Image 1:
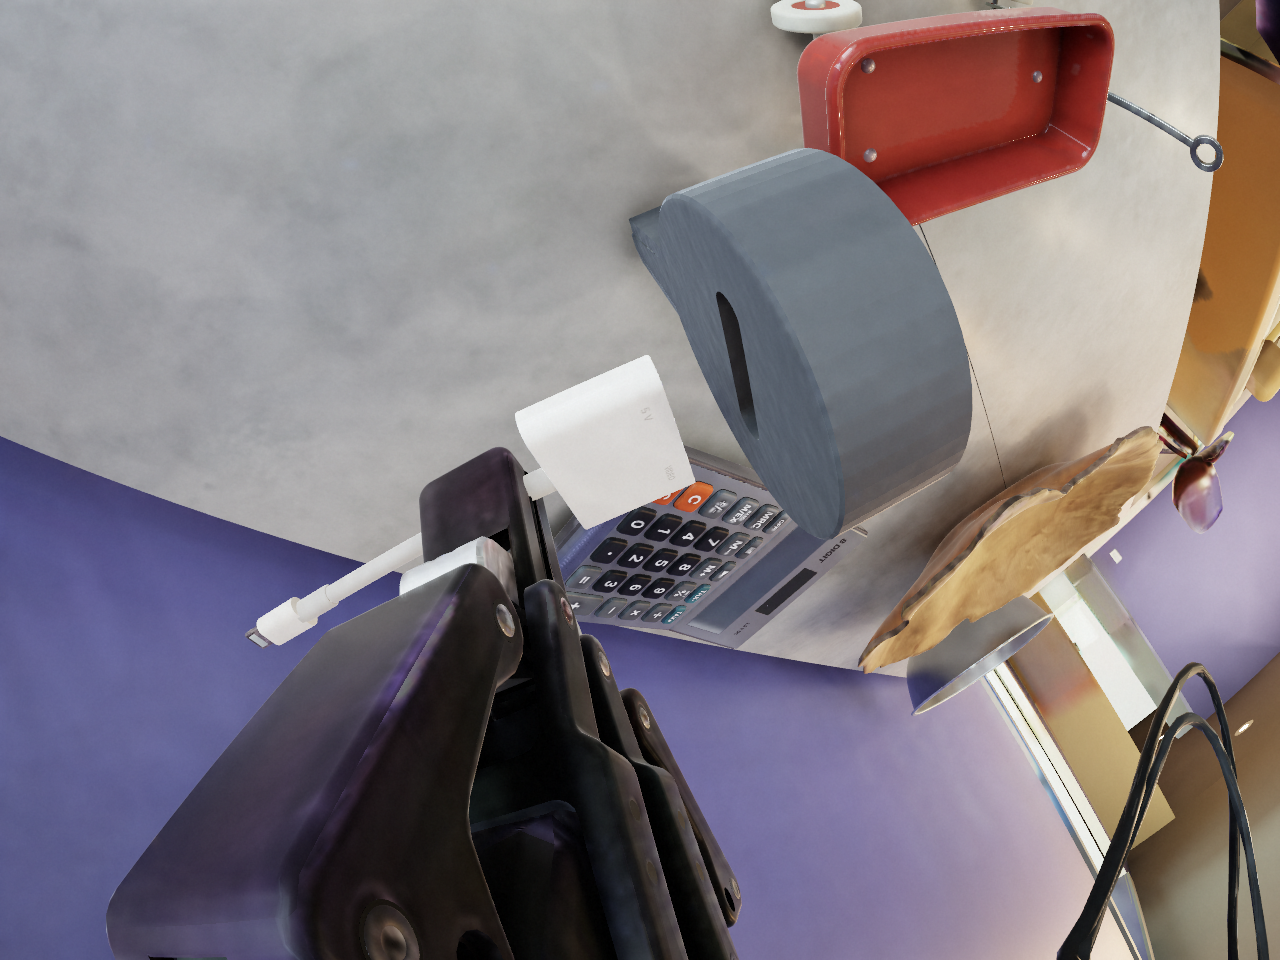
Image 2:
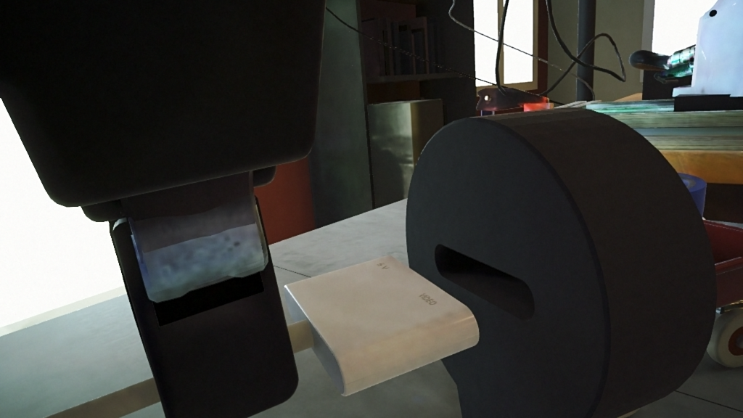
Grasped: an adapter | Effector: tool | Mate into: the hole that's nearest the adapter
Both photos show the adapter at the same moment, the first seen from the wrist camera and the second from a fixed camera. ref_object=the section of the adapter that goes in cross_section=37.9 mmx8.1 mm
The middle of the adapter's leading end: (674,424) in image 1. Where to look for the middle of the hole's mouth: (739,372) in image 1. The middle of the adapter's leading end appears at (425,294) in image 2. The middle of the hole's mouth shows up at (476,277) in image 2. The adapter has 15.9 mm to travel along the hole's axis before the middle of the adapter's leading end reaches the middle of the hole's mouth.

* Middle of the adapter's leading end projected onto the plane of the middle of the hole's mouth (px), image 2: (487,278)
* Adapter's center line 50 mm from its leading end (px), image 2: (178,376)

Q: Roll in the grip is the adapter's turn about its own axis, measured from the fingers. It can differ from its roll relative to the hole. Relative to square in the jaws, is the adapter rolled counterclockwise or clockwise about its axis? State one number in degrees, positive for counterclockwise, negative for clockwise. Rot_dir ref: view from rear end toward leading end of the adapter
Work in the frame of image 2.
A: -4

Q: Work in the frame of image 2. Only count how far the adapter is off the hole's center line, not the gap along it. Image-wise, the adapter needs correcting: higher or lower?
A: Higher

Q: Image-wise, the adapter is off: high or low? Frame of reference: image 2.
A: Low
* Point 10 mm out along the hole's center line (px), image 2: (439,287)
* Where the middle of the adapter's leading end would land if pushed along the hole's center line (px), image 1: (745,390)
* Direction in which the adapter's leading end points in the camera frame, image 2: [0.90, -0.22, 0.36]
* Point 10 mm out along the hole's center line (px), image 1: (694,393)
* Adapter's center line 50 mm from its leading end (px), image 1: (448,523)

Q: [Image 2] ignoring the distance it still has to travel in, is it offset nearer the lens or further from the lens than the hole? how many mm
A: nearer the lens, 4.4 mm

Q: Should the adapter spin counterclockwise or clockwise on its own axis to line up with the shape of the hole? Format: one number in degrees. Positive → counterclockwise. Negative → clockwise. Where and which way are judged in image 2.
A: 3

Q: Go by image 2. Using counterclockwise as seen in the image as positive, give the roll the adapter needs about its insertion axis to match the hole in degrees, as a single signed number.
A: 3

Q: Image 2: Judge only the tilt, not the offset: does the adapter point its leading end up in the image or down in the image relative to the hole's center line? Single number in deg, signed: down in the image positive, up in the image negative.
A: -4

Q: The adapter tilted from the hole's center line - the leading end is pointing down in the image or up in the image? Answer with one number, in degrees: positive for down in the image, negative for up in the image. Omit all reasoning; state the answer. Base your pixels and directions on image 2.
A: -4
